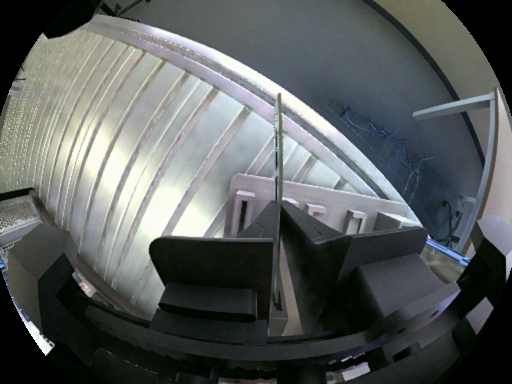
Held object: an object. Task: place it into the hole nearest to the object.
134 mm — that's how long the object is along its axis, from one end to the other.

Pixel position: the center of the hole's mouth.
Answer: (276, 296)
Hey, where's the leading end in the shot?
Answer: (275, 289)
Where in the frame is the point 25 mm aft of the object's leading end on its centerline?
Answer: (276, 264)
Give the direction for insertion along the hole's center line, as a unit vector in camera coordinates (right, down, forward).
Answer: [-0.16, 0.98, 0.14]
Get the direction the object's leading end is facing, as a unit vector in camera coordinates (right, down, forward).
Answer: [0.02, 0.98, 0.22]
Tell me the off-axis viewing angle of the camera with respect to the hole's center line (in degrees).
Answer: 51
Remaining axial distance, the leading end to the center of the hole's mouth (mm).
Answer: 7.4 mm
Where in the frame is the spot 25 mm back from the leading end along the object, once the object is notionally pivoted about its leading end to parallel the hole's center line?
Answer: (282, 263)
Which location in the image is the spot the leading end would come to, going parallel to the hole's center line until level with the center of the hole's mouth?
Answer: (273, 296)
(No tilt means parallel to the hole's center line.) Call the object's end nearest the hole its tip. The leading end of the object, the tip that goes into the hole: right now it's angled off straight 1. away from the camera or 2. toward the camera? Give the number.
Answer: 1
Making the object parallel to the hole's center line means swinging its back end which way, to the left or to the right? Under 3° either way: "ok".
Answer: right
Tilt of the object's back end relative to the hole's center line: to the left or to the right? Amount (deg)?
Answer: 9° left
